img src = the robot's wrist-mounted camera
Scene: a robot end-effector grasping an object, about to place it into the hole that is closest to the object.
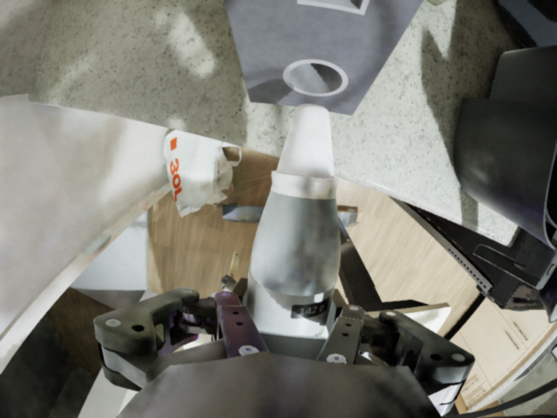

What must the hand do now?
Tilt the object's tail end 16 degrees nearer to the camera, pivoting on its leading end. Shift the object 9 mm further from the camera. Then guide it straight in.
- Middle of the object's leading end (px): [312, 106]
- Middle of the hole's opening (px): [315, 79]
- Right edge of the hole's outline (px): [342, 83]
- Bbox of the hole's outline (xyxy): [288, 63, 342, 93]
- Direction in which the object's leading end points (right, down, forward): [0.10, -0.97, -0.21]
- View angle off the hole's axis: 55 degrees
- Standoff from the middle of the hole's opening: 24 mm
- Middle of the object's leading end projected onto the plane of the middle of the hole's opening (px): [316, 71]
